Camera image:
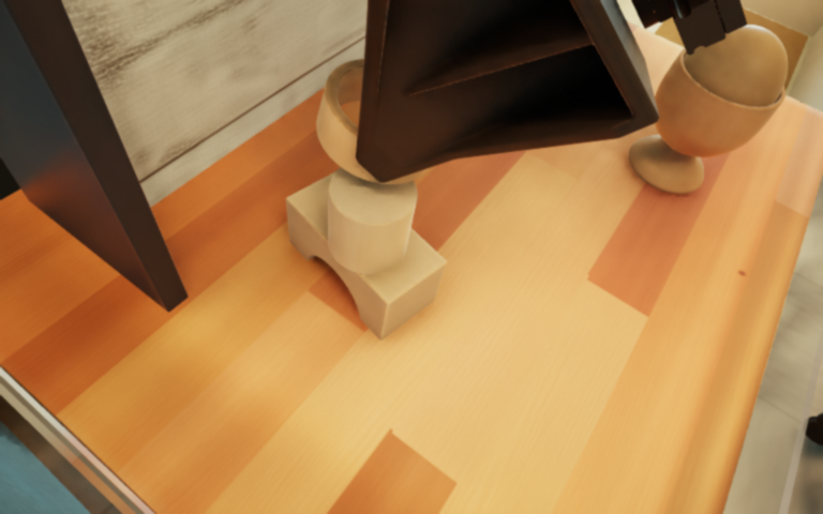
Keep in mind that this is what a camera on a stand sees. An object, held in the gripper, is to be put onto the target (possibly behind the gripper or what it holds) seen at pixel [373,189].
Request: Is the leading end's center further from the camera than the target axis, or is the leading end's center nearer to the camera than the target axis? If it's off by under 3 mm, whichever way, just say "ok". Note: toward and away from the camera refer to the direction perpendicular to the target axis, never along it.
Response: further
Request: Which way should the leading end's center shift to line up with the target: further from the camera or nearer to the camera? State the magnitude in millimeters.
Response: 17 mm nearer
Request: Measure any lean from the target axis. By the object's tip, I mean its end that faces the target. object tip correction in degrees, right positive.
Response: 11
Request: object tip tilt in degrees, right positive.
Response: -11
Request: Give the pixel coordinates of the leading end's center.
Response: (376, 137)
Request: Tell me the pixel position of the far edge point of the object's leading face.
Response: (381, 97)
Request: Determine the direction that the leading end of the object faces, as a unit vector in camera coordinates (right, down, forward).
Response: [-0.32, 0.52, 0.79]
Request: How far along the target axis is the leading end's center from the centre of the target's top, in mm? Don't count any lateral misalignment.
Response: 7 mm
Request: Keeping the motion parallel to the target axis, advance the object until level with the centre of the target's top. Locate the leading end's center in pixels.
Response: (375, 152)
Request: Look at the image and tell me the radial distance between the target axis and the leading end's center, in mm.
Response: 17
